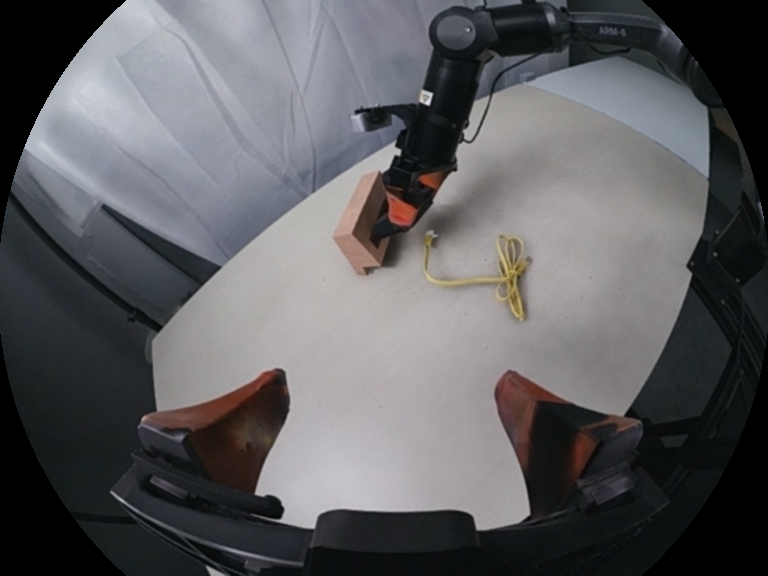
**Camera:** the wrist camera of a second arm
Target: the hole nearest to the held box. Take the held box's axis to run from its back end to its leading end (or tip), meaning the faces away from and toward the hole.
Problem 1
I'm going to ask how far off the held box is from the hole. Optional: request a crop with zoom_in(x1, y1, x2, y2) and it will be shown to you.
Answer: zoom_in(310, 160, 420, 270)
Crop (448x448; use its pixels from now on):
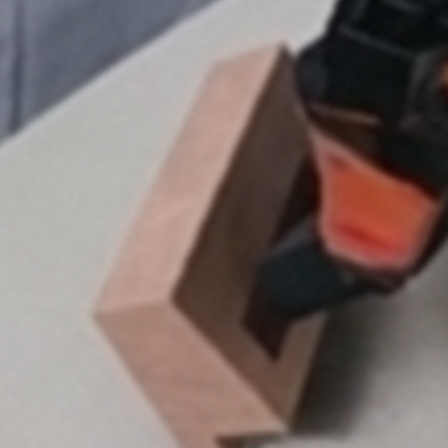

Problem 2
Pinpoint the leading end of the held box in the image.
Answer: (327, 240)

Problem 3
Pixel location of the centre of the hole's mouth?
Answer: (291, 253)

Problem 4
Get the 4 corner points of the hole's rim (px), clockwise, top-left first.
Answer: (305, 152), (336, 195), (276, 365), (239, 323)

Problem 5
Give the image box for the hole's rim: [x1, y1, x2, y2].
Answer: [239, 152, 336, 365]

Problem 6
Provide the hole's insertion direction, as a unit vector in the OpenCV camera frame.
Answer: [-0.83, 0.02, 0.56]

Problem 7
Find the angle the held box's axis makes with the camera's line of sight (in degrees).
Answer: 54

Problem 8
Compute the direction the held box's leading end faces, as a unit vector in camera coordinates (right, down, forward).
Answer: [-0.73, 0.16, 0.67]

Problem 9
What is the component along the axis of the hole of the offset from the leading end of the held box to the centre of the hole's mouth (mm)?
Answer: 15.9

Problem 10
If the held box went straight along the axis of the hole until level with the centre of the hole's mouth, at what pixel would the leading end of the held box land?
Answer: (290, 247)

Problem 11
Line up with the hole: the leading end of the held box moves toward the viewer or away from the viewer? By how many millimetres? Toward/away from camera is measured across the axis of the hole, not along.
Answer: Unclear from this view: probably between 7.0 mm toward and 4.0 mm away. A closer look or another angle would help.

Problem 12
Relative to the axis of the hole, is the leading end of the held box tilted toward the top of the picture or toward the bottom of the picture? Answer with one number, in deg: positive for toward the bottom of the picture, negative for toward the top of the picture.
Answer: 10

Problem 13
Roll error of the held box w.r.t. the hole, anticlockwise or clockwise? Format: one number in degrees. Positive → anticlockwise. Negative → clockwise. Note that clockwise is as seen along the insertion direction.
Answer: -22

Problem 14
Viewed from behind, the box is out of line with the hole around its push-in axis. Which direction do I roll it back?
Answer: Counterclockwise

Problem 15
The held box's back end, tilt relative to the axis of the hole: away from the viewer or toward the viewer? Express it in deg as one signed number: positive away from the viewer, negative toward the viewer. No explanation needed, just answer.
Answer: -5

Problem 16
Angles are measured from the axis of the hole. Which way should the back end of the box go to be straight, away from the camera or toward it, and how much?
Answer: Away from the camera, 5 degrees.
